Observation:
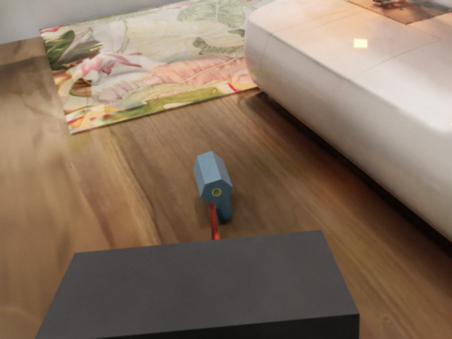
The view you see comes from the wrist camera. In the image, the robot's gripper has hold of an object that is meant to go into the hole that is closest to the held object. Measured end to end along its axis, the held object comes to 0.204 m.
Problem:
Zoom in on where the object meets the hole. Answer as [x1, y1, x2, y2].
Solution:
[180, 150, 280, 250]
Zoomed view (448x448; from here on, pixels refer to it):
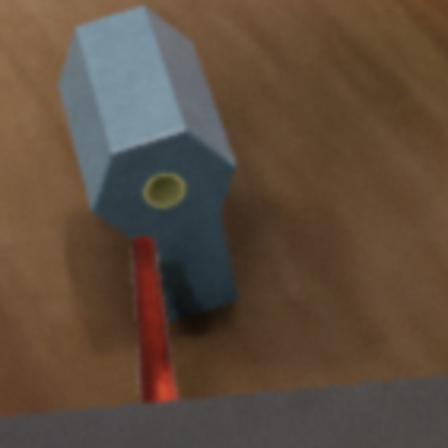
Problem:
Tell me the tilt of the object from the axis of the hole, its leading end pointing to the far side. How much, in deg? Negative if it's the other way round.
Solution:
-1
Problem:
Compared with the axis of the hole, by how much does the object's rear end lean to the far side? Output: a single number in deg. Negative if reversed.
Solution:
1
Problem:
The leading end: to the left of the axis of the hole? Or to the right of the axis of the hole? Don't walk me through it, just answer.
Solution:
left
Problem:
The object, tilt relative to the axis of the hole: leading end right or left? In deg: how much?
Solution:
right, 8°
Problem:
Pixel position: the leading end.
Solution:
[143, 241]
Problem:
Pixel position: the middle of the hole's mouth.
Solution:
[164, 190]
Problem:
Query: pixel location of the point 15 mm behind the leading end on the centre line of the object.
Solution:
[149, 315]
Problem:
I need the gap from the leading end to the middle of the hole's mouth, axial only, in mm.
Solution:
9.9 mm
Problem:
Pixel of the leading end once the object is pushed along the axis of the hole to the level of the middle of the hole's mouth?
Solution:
[130, 198]
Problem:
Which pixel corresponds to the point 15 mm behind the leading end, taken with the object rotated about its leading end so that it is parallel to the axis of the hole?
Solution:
[162, 310]
